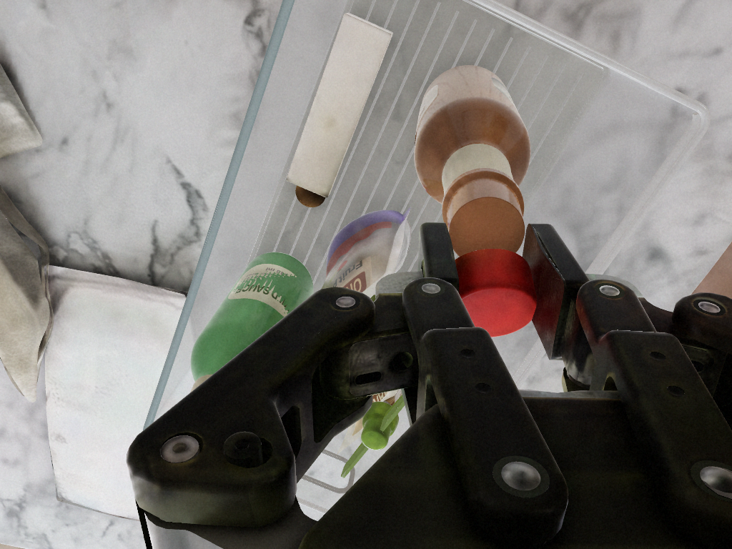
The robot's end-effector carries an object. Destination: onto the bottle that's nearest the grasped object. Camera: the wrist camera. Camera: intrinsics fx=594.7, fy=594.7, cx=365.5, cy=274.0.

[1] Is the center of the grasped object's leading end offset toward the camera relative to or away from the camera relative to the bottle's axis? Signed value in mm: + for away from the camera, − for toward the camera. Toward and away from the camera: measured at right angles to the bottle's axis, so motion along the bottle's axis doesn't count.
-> 7

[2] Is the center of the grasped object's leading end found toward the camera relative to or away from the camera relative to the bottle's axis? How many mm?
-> Away, 7 mm

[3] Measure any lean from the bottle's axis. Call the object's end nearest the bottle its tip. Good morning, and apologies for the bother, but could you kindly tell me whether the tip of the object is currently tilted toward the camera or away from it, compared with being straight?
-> Toward
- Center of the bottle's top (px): [486, 232]
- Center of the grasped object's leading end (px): [485, 277]
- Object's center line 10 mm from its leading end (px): [489, 306]
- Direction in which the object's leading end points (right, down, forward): [0.03, -0.79, 0.62]
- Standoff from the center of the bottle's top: 16 mm
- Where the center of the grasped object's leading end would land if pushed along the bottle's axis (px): [483, 253]
